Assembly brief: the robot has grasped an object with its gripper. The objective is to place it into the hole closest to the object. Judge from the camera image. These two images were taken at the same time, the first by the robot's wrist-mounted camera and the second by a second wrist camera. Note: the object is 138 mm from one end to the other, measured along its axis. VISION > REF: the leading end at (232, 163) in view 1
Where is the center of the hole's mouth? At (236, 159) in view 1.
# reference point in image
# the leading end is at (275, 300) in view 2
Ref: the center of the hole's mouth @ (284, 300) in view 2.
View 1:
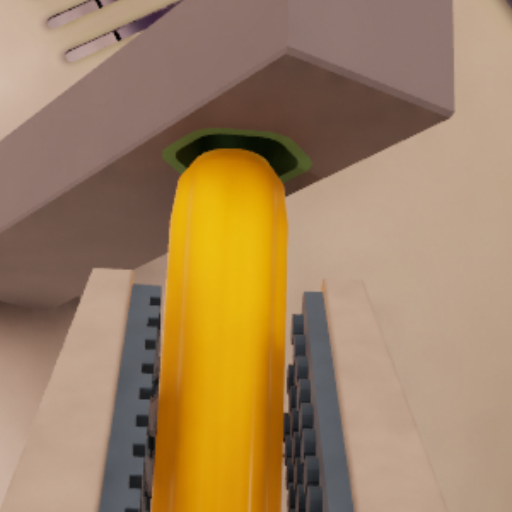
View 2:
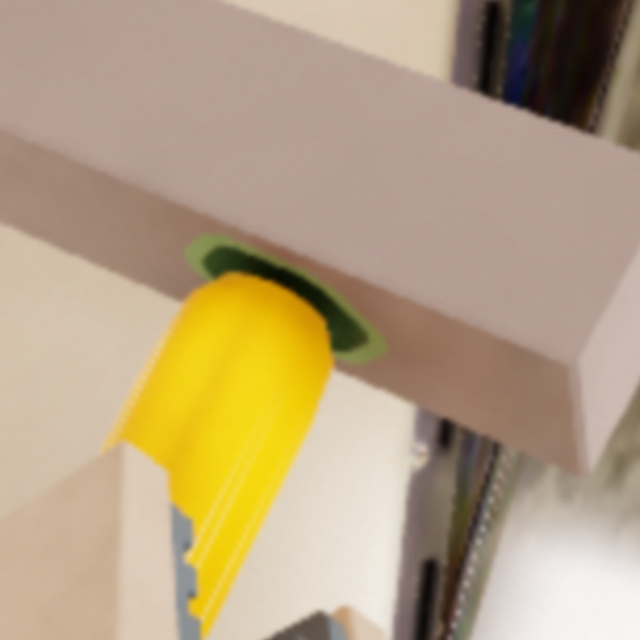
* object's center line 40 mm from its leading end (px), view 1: (215, 499)
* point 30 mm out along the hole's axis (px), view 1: (224, 409)
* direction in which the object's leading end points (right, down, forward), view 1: [0.05, -0.91, 0.42]
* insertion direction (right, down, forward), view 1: [0.06, -0.93, 0.35]
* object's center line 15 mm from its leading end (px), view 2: (187, 472)
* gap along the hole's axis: 0.4 mm
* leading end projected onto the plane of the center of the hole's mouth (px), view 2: (278, 296)
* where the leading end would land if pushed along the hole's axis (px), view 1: (232, 160)
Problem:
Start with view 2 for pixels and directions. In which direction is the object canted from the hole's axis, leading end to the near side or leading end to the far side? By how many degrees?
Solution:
far side, 3°
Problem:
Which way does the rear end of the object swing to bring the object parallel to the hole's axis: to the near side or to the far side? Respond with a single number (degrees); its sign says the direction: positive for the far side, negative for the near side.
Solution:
3
